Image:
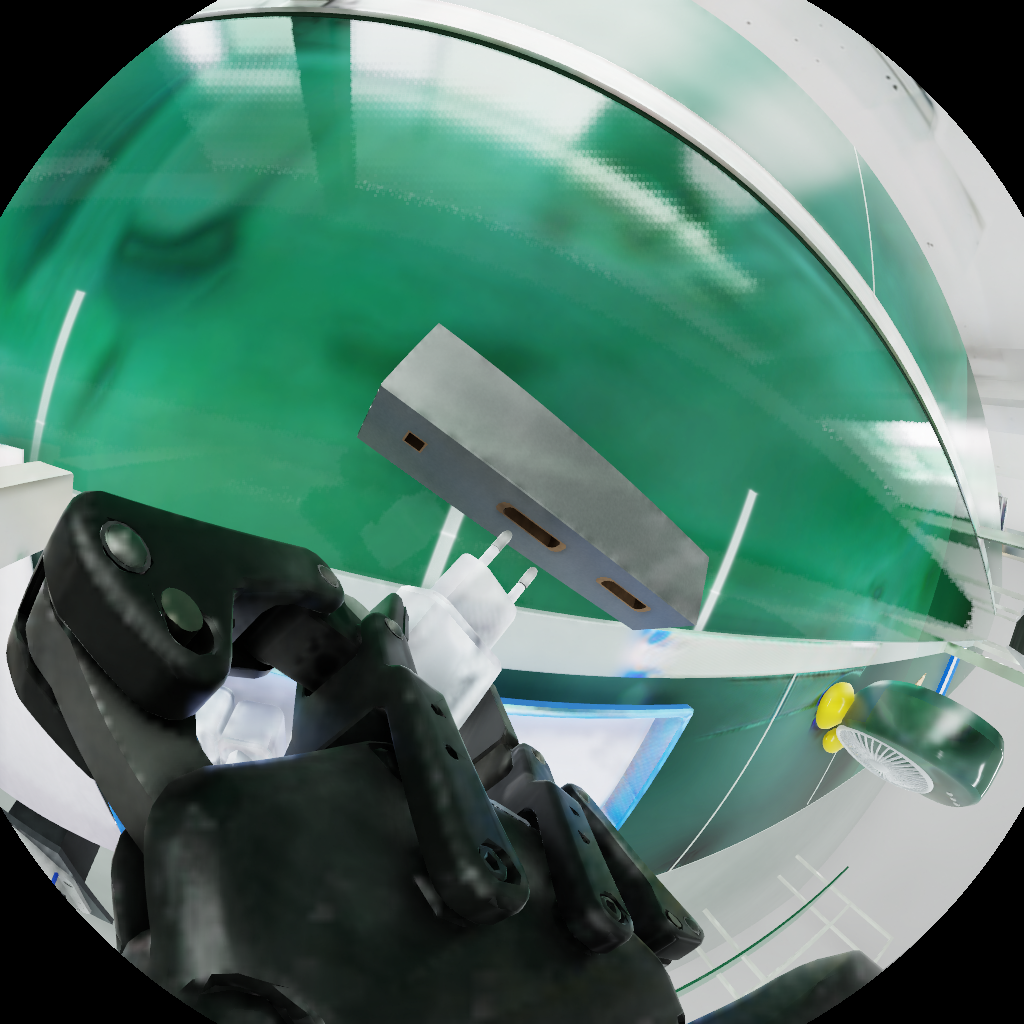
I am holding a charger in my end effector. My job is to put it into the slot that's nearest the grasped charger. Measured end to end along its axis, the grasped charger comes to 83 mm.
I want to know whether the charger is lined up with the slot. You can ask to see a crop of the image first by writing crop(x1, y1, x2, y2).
crop(340, 440, 610, 710)
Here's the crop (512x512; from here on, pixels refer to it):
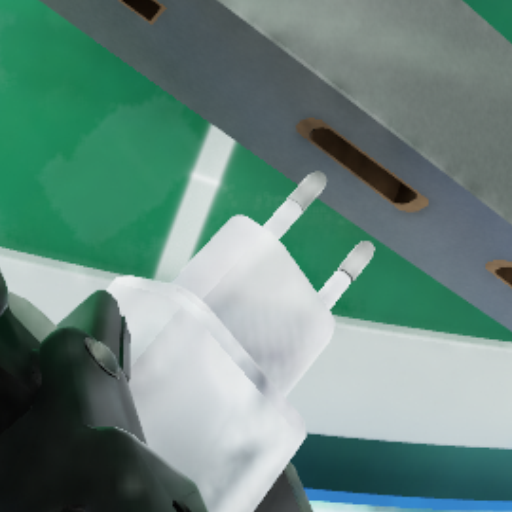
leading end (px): (346, 210)
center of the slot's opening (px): (364, 166)
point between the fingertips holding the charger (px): (158, 415)
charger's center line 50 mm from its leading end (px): (182, 403)
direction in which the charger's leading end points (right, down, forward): [0.57, -0.62, 0.53]
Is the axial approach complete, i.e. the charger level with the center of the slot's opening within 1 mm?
no
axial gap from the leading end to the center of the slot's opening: 10.3 mm
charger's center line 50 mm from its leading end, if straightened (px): (240, 443)
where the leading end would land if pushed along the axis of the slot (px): (365, 168)
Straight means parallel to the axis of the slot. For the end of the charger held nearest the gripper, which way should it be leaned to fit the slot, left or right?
right
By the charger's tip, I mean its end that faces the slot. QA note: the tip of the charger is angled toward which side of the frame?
Right
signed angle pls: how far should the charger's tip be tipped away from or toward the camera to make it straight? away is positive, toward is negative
-5°
